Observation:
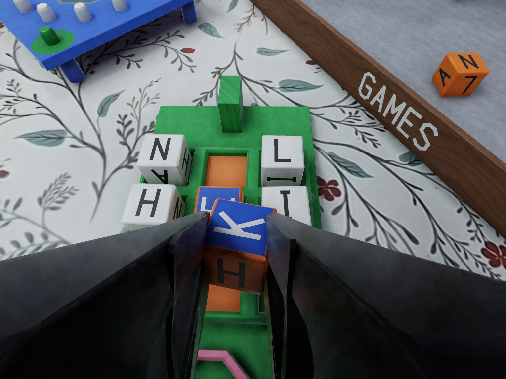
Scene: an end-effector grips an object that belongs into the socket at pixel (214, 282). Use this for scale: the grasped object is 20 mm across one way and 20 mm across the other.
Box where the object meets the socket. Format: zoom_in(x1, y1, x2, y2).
zoom_in(120, 150, 330, 360)
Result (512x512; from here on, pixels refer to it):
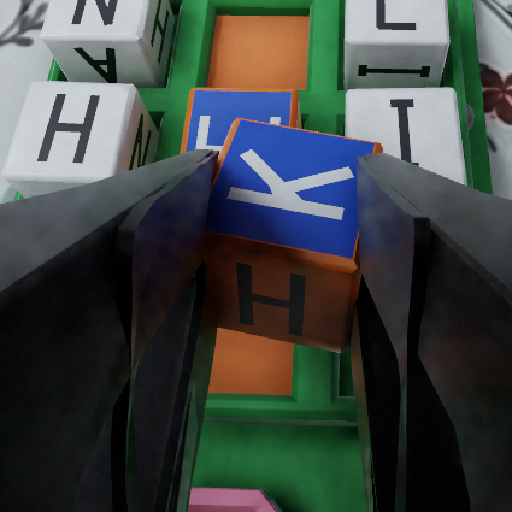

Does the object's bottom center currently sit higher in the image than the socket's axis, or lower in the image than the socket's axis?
Higher

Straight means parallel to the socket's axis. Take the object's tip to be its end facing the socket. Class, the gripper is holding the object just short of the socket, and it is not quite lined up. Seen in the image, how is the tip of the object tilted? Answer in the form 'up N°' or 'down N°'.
down 16.7°

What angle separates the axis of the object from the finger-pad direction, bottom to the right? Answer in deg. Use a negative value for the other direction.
0.1

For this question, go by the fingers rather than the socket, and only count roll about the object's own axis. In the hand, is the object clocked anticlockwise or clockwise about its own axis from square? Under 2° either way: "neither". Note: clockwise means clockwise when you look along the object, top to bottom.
Clockwise

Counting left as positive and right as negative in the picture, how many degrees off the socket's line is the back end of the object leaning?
-4.0°

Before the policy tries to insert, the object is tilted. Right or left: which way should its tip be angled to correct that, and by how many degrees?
Right, 4.0 degrees

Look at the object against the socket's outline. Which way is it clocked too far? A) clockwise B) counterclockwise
A

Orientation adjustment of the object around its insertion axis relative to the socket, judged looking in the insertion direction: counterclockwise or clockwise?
counterclockwise

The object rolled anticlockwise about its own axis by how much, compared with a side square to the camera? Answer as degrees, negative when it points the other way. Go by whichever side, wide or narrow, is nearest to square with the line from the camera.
-11.8

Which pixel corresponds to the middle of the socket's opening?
x=231, y=323

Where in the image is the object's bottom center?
x=288, y=276

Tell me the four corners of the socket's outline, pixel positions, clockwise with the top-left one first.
x=173, y=255, x=302, y=258, x=295, y=399, x=153, y=395

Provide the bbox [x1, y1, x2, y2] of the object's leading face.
[196, 206, 370, 358]

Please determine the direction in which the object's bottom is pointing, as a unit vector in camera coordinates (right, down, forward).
[-0.05, 0.73, 0.68]

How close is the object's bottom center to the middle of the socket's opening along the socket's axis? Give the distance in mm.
Can't tell exactly when looking along the axis: probably 21 to 34 mm. A look from the side would help.

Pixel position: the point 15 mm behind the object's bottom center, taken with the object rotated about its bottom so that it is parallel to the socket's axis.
x=280, y=241

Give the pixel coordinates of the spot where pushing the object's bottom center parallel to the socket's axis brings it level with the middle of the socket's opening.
x=298, y=318

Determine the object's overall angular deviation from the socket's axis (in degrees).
17.3°
